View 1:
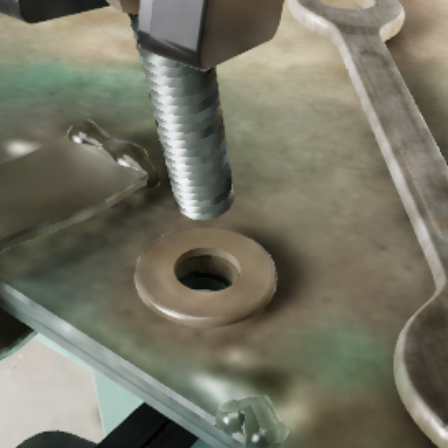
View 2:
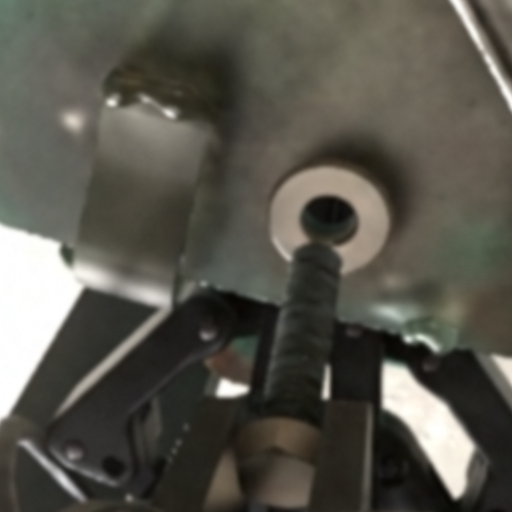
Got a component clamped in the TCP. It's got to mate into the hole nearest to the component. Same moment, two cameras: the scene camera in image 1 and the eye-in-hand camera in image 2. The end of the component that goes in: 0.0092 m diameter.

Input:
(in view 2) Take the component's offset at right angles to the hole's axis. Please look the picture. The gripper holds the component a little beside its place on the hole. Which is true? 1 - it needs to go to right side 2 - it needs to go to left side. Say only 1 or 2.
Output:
1
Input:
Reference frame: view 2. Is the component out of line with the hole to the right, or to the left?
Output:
left
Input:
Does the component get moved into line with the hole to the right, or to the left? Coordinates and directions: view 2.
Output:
right
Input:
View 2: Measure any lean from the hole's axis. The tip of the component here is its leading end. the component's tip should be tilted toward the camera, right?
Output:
no
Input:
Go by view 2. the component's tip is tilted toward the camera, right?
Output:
yes
